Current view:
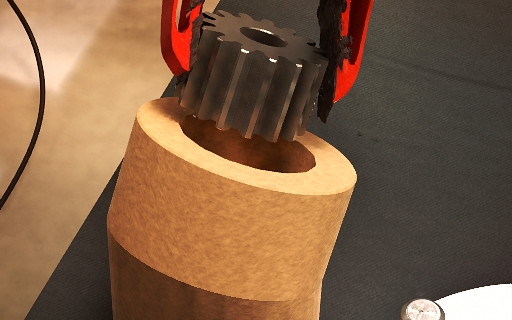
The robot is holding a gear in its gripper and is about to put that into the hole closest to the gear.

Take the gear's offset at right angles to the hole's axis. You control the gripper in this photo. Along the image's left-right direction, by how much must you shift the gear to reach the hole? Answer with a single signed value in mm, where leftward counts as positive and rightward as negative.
-5.4 mm

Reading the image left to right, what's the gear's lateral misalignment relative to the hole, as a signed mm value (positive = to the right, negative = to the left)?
-5.4 mm

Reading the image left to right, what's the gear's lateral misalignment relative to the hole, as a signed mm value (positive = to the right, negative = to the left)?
-5.4 mm

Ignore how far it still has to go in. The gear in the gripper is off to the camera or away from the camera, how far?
Away from the camera, 6.6 mm.

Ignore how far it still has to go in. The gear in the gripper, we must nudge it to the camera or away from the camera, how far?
To the camera, 6.6 mm.

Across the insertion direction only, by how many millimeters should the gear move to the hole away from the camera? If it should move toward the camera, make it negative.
-6.6 mm
